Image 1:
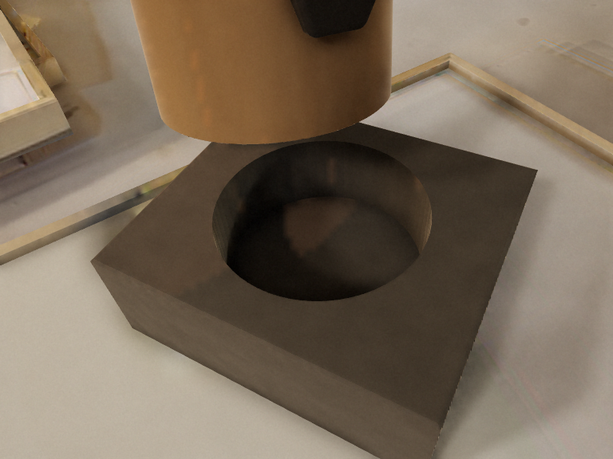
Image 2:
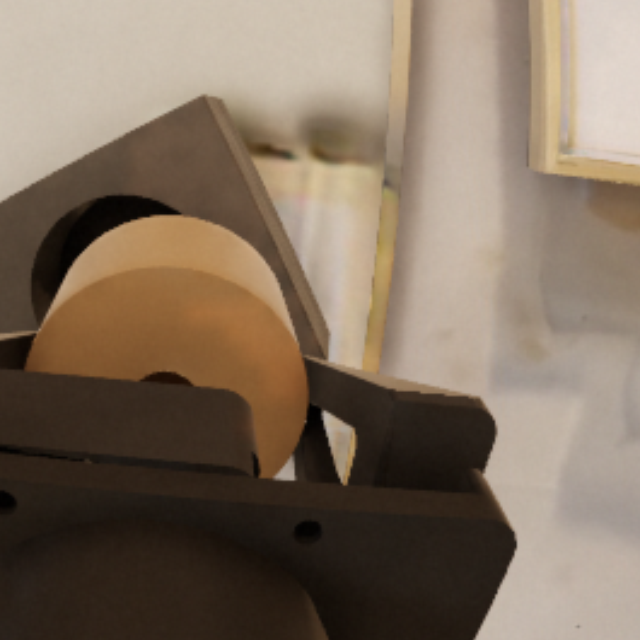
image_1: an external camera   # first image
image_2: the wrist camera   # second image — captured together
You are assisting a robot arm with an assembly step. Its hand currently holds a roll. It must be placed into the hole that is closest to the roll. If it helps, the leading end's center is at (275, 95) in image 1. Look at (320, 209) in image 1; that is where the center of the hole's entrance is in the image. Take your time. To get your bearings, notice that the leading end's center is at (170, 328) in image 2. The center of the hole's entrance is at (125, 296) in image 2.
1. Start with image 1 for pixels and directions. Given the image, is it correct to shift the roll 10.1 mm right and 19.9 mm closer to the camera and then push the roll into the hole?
No. Swing the roll's rear end 13° closer to the camera, pivoting on its leading end. Then make that move, and push it straight in.
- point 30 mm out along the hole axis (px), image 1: (315, 133)
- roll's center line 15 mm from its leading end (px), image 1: (269, 44)
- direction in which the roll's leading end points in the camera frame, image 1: [0.08, 0.81, 0.58]
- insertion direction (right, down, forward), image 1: [0.07, 0.66, 0.75]
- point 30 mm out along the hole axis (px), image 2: (98, 319)
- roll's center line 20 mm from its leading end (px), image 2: (168, 356)
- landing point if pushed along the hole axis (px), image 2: (190, 304)
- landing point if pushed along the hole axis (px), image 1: (285, 171)
